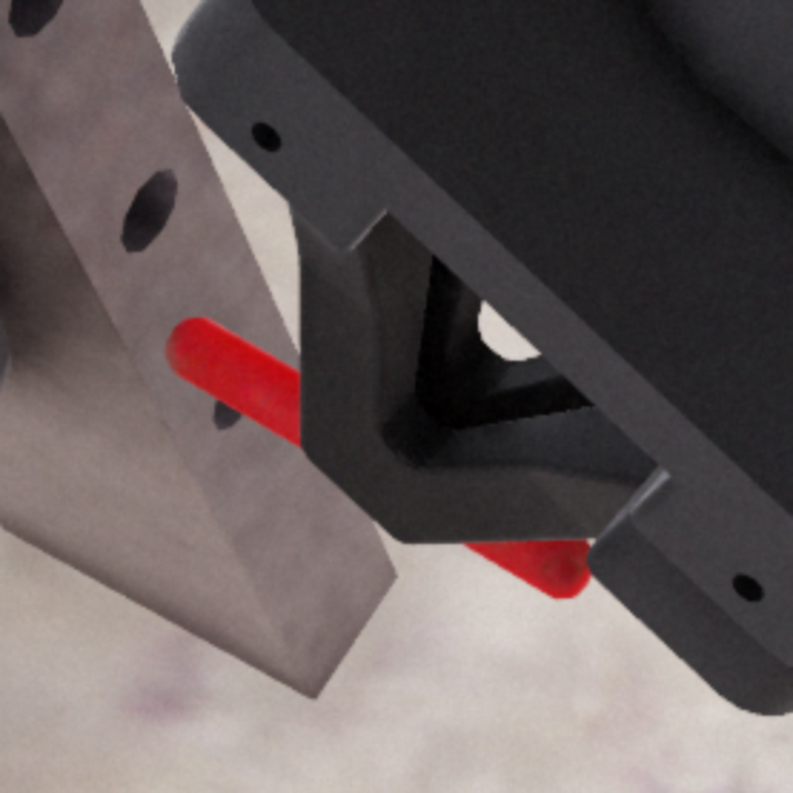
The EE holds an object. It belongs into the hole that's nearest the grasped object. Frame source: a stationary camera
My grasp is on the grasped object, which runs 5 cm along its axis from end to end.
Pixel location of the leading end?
(176, 336)
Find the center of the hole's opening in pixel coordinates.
(149, 211)
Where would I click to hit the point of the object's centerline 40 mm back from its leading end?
(504, 530)
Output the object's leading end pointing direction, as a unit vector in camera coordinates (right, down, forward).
[-0.82, -0.46, 0.35]
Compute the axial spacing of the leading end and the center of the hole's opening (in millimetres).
8 mm
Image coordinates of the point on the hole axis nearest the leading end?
(215, 245)
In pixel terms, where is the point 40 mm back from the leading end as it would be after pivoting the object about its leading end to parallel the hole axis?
(520, 517)
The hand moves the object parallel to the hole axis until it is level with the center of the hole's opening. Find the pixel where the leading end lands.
(110, 302)
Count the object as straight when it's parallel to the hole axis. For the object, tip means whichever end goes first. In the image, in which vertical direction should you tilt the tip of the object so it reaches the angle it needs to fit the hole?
Down
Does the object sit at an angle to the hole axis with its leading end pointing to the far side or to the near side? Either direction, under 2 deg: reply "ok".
far side
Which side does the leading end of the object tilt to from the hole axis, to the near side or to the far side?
far side
